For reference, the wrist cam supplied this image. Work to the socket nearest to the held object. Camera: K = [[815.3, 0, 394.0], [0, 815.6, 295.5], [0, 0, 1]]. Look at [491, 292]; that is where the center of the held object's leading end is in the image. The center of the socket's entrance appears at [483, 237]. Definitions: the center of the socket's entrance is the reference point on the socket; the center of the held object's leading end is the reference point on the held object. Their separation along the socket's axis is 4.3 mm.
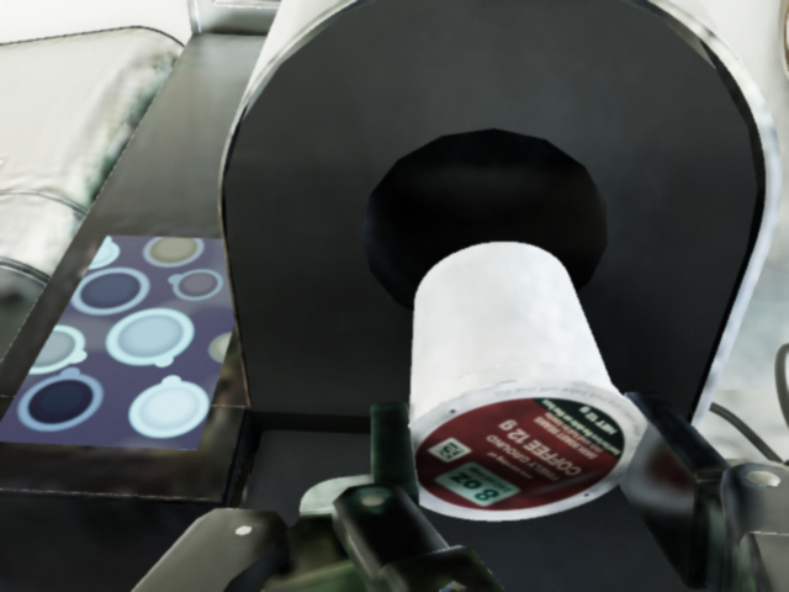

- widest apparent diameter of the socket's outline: 246 px
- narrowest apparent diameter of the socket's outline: 198 px
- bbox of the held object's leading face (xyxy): [416, 237, 566, 340]
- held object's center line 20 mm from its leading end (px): [502, 359]
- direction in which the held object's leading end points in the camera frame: [-0.04, -0.73, 0.68]
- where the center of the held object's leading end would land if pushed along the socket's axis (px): [490, 281]

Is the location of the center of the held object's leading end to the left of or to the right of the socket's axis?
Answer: right

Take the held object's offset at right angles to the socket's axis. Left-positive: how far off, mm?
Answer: -0.9 mm

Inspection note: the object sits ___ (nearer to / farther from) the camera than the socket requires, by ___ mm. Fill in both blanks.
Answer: Farther from, 12.8 mm

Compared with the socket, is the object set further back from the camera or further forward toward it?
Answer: Further back

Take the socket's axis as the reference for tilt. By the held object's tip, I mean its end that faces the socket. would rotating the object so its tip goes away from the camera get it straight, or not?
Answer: yes

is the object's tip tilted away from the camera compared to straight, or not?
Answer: no

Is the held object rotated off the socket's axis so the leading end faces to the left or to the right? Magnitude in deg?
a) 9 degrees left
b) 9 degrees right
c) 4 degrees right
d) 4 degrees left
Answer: d

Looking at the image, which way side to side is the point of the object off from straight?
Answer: Left
